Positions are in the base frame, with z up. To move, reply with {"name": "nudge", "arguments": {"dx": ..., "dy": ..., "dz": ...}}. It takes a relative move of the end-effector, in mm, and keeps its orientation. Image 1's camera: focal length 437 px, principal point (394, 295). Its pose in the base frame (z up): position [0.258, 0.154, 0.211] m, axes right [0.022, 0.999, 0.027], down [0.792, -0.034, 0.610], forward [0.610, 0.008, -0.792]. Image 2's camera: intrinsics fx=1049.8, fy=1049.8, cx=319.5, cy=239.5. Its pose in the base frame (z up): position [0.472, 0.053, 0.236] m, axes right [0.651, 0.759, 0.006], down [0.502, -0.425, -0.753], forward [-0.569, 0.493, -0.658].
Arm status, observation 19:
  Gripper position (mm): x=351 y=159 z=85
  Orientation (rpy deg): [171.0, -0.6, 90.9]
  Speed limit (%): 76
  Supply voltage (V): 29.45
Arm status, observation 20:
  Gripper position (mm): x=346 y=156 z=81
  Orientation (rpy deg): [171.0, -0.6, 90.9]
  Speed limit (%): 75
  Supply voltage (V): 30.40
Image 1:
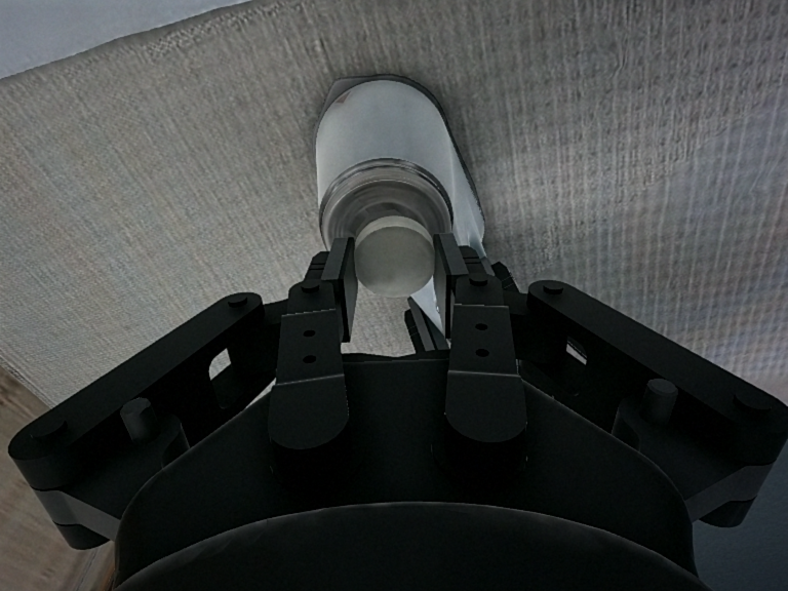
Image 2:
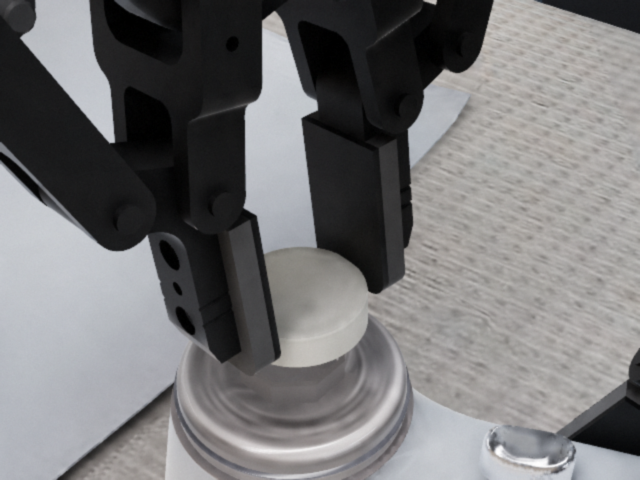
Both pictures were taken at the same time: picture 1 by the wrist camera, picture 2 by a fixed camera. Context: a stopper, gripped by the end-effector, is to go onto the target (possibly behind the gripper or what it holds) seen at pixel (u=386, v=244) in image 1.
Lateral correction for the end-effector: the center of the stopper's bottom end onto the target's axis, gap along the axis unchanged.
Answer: {"name": "nudge", "arguments": {"dx": 0, "dy": -3, "dz": 0}}
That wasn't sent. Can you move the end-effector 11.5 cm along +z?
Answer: {"name": "nudge", "arguments": {"dx": 0, "dy": 0, "dz": 115}}
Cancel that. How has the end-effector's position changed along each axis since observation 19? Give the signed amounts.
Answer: x=-5 y=-3 z=-4
